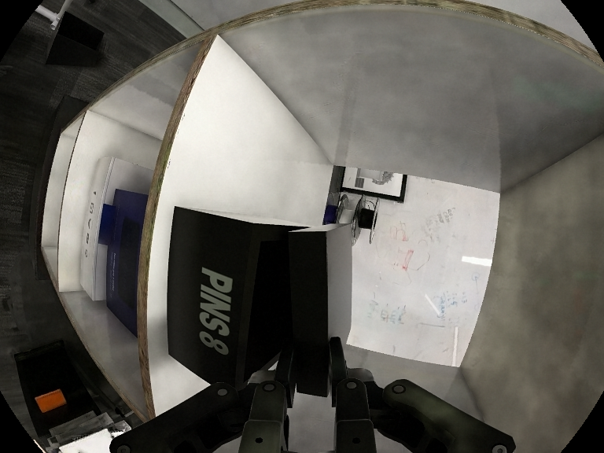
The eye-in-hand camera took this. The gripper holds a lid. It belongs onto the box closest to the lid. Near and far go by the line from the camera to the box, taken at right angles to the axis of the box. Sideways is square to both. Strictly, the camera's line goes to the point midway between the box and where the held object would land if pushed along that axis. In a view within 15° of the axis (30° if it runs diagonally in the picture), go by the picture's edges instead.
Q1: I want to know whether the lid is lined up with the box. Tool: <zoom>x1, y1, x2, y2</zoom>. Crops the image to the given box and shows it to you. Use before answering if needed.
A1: <zoom>110, 113, 450, 453</zoom>
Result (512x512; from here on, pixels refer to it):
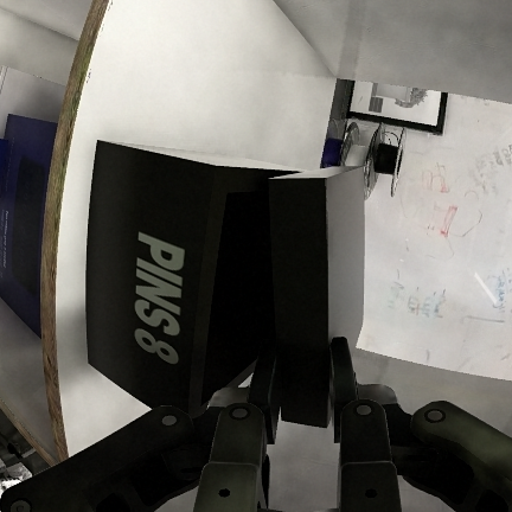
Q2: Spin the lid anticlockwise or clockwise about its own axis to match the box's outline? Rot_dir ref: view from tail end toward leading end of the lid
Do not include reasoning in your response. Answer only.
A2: Clockwise
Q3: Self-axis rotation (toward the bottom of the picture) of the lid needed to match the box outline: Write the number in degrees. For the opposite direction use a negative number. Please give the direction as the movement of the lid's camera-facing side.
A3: -4
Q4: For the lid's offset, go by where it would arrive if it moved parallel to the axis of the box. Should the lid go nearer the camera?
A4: Yes
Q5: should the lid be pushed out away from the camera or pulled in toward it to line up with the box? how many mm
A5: pulled in toward the camera, 22.2 mm
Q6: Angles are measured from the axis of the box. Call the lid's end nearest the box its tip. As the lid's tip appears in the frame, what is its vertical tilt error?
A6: Tip tilted down
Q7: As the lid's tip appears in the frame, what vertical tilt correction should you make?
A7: Tip tilted up
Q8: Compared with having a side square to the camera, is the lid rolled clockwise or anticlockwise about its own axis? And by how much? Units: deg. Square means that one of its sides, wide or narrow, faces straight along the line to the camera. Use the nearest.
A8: 20 degrees anticlockwise
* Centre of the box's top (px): [265, 284]
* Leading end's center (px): [312, 274]
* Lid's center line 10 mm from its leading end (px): [333, 276]
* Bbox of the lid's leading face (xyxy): [268, 166, 334, 421]
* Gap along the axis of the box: 13.0 mm
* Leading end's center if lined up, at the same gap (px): [293, 293]
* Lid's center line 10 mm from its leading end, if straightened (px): [332, 280]
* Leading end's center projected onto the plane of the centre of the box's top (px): [288, 267]
